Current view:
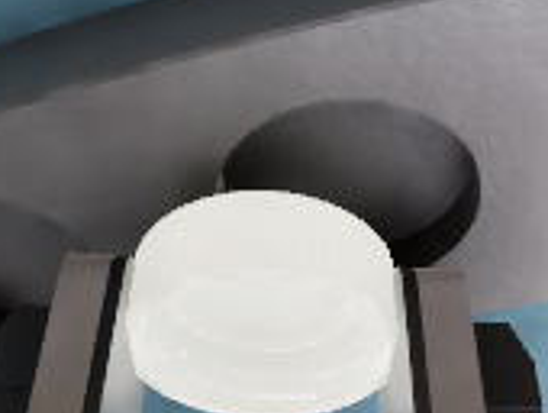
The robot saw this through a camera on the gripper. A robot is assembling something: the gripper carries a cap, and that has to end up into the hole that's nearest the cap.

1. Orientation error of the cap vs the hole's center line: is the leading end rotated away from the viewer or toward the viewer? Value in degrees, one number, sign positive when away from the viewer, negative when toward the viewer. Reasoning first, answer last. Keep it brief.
Leading end at (264,271)
10 mm back along its center line: (261,347)
If it were straight, that would be at (261,343)
The difference has a component of 4.3 px away from the viewer
At about 5.58 px/mm, that's 4.3 / 5.58 = 0.8 mm
Its rear end leans asin(0.8 / 10) = 5° that way, so its leading end points toward the viewer
=> -5

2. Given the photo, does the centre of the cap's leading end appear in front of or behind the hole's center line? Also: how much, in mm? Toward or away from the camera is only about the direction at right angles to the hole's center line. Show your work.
Leading end at (264,271), hole at (349,202)
Gap along the axis ≈ 6.4 mm
Pushed straight in, it lands at (265,229)
Its miss has a component of 27.1 px away from the viewer
Scale that way ≈ 6.06 px/mm
Offset = 27.1 / 6.06 = 4.5 mm
=> 4.5 mm behind

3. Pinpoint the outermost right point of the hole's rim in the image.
(480,202)

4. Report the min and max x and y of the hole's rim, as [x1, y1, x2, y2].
[216, 98, 481, 287]

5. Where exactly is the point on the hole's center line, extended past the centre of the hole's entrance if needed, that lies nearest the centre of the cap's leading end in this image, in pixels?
(351,244)
